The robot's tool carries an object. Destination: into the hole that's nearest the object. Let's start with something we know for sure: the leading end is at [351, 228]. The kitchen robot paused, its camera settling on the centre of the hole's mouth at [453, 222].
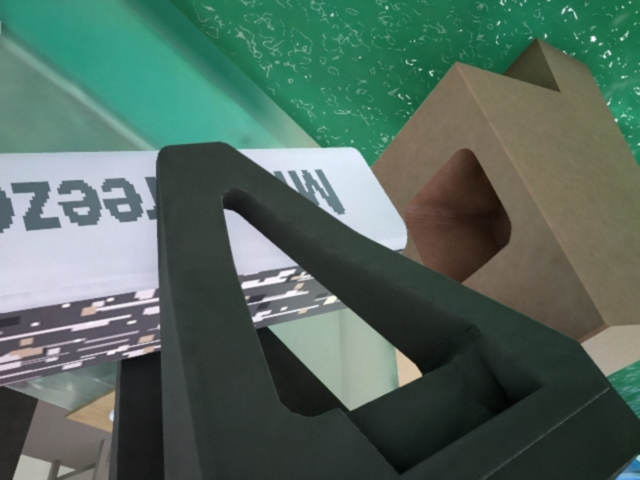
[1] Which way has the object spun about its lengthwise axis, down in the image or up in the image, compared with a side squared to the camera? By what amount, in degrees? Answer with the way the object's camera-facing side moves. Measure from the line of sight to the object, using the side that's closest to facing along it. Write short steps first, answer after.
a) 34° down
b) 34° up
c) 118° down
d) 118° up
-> Across its leading end, its midline runs from [324, 182] to [381, 280]
Square to the camera, that would run from [343, 166] to [359, 290]
So it's rolled about 34° up in the image
Answer: b

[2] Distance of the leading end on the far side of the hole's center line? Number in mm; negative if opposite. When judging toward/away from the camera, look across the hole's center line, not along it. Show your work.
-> Leading end at [351, 228], hole at [453, 222]
Gap along the axis ≈ 35.3 mm
Pushed straight in, it lands at [453, 236]
Its miss has a component of 1.7 px toward the camera
Scale that way ≈ 2.61 px/mm
Offset = 1.7 / 2.61 = 0.7 mm
Answer: -0.7

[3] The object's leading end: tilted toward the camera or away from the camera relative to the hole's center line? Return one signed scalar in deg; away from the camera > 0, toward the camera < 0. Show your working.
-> If it were straight, the object would be seen about 54° from end-on
It's seen about 51° from end-on
Its tail end leans 54 - 51 = 3° toward the camera, so its leading end points away from the camera
Answer: +3

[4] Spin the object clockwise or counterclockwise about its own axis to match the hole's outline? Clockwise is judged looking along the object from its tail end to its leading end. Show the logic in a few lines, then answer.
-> Across its leading end, its midline runs from [324, 182] to [381, 280]
Matched to the hole, that would run from [325, 180] to [379, 281]
So it's rolled about 3° counterclockwise
Answer: Clockwise
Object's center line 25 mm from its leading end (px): [264, 239]
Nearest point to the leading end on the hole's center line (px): [351, 213]
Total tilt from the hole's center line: 9°
